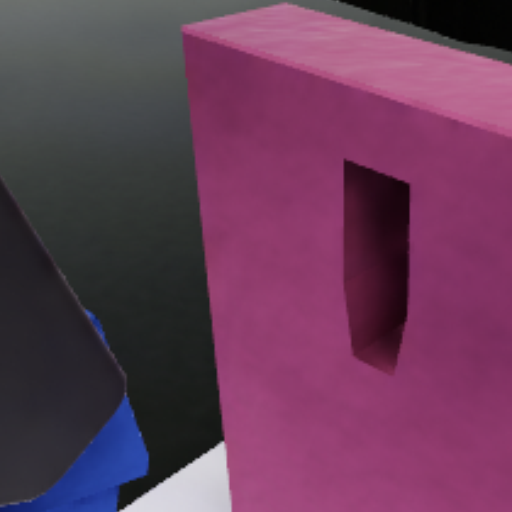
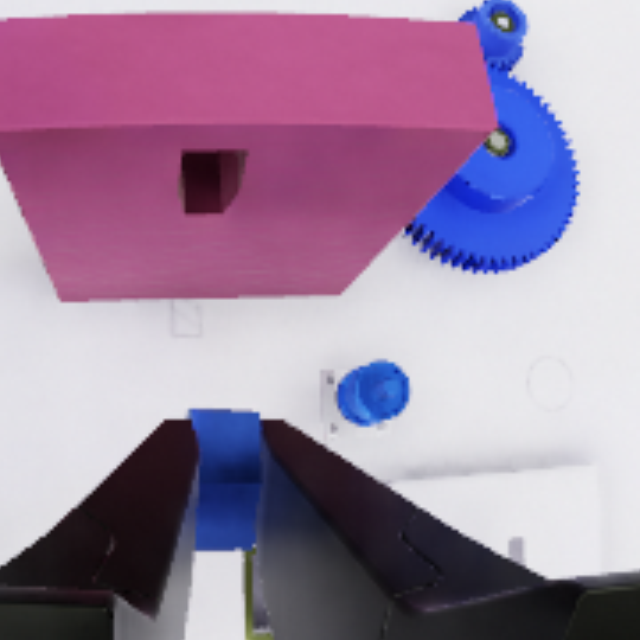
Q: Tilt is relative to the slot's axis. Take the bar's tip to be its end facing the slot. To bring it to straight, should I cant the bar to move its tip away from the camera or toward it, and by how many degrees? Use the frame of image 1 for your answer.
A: Tip toward the camera, 9°

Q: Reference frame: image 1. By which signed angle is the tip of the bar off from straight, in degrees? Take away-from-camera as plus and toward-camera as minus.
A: +9°

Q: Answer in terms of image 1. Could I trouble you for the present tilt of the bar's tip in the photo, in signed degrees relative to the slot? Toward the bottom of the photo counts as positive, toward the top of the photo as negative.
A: +13°

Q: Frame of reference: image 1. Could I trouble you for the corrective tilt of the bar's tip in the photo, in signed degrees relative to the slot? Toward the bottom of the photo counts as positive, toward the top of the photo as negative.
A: -13°
